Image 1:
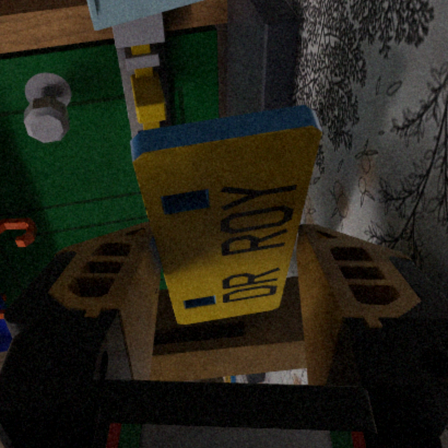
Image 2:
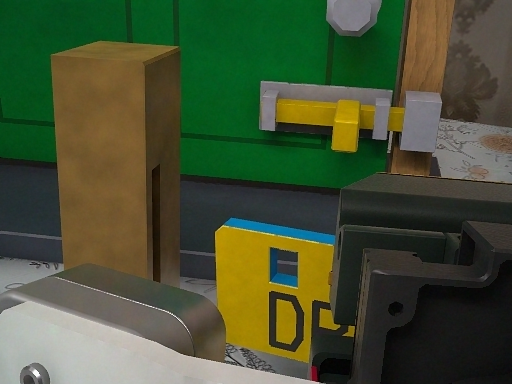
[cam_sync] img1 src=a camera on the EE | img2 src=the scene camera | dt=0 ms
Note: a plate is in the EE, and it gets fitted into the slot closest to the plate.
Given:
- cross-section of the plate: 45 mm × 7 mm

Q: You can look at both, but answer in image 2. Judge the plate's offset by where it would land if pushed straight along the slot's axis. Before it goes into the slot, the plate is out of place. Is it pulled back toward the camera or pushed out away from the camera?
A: Pushed out
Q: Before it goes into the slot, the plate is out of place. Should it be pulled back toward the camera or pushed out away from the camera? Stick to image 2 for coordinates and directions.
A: Pulled back
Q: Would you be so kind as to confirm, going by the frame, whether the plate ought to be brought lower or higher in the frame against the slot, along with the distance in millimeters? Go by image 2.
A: Higher, 14.0 mm
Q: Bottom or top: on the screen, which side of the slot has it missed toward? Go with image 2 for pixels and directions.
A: bottom
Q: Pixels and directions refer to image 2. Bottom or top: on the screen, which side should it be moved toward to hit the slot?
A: top
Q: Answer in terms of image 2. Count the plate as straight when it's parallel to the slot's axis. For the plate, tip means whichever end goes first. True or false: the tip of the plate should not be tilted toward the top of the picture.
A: True
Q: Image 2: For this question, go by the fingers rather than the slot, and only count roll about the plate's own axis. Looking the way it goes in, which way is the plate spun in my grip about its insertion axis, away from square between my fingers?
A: Counterclockwise
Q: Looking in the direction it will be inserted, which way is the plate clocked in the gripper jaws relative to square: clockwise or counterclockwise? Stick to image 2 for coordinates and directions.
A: Counterclockwise
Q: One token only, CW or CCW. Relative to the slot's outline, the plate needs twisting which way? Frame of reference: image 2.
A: CW
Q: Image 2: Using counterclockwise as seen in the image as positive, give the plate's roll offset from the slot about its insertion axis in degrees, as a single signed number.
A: 3
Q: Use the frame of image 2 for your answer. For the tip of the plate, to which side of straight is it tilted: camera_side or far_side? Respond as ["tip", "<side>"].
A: ["tip", "far_side"]
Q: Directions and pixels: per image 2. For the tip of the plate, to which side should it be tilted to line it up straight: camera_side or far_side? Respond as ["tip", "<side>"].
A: ["tip", "camera_side"]
